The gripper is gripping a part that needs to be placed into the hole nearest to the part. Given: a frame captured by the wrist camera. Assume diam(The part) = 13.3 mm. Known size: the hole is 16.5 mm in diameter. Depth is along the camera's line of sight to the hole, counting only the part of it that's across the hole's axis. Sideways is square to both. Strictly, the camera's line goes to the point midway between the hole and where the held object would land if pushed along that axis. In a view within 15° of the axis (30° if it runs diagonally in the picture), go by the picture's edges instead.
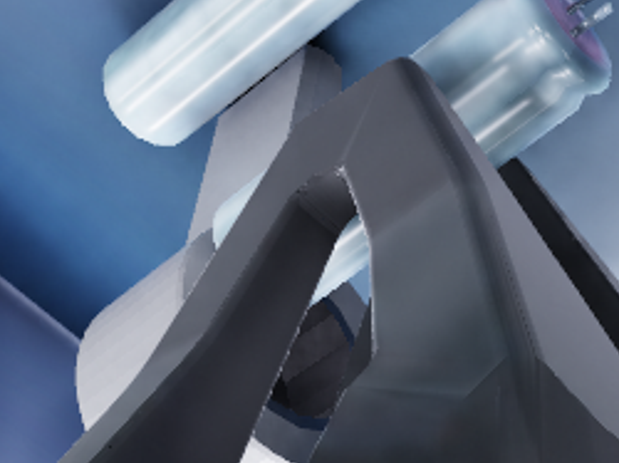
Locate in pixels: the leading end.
[255, 263]

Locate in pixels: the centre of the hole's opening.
[293, 343]

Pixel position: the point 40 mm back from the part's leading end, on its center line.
[567, 25]

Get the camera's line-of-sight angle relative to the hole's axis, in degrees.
51.8°

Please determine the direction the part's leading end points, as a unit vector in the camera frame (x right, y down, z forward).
[-0.73, 0.56, 0.39]

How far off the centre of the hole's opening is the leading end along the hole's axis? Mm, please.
1.7 mm

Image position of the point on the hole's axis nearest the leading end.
[304, 335]

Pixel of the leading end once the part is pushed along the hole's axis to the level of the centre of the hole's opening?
[244, 271]

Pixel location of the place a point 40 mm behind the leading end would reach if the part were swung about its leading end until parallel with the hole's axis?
[545, 49]

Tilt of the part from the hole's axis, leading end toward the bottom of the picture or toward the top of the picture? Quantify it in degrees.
Down, 1.3°

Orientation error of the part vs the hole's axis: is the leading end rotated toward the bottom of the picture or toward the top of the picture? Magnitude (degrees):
Down, 1.3°

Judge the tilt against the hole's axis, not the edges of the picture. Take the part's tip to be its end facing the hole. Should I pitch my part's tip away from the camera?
Yes.

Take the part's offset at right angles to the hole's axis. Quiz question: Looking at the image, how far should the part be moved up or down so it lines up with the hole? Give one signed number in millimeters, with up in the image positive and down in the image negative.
-8.9 mm
